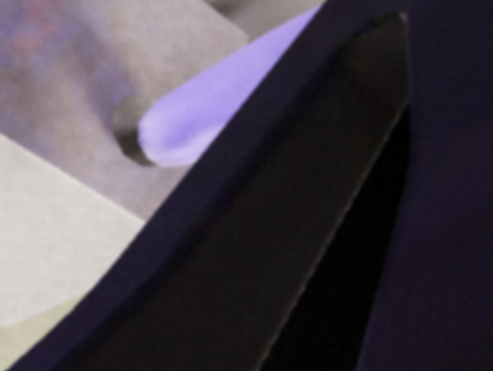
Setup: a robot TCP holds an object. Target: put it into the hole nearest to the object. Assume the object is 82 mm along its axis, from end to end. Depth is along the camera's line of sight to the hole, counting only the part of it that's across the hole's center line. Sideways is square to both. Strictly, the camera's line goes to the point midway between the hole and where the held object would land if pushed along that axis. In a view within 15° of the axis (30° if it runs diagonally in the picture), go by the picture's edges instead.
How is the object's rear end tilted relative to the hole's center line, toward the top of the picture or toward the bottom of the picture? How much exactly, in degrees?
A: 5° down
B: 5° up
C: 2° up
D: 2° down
D

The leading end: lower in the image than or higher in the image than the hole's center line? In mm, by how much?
lower, 1.4 mm

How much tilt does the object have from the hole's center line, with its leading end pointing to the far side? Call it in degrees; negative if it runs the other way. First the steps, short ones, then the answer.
If it were straight, the object would be seen about 41° from end-on
It's seen about 37° from end-on
Its rear end leans 41 - 37 = 4° to the near side, so its leading end points to the far side
=> 4
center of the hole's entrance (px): [146, 131]
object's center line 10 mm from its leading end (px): [220, 109]
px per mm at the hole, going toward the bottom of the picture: 9.9
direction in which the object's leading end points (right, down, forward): [-0.67, 0.32, 0.67]
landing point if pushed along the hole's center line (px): [139, 151]
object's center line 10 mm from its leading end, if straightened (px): [223, 103]
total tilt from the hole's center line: 4°
